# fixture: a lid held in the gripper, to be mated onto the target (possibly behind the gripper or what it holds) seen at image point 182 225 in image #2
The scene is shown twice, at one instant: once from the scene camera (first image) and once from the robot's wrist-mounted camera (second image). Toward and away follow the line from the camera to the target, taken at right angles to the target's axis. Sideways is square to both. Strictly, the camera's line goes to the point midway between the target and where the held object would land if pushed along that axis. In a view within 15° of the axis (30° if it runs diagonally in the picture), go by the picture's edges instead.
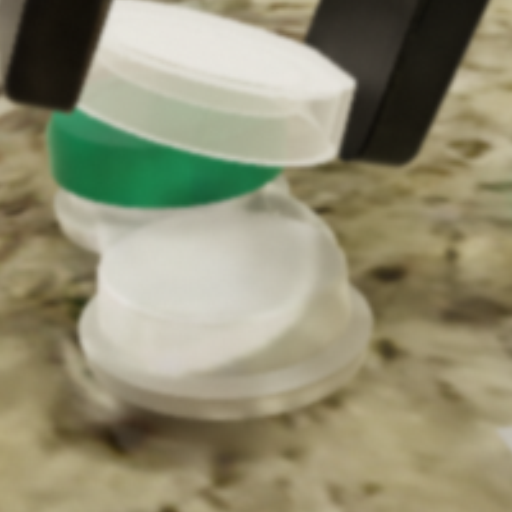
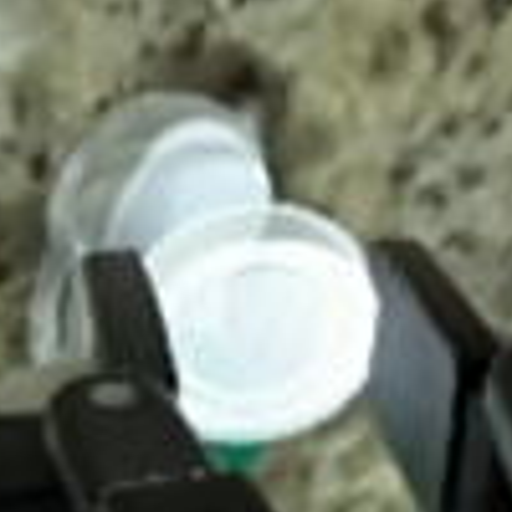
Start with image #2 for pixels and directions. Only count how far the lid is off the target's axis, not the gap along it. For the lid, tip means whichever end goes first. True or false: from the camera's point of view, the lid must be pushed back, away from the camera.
False

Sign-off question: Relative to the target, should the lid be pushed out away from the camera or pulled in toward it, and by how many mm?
In toward the camera, 4 mm

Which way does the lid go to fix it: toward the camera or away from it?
Toward the camera, 4 mm.

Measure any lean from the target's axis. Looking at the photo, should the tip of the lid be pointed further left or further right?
It should be pointed further left.
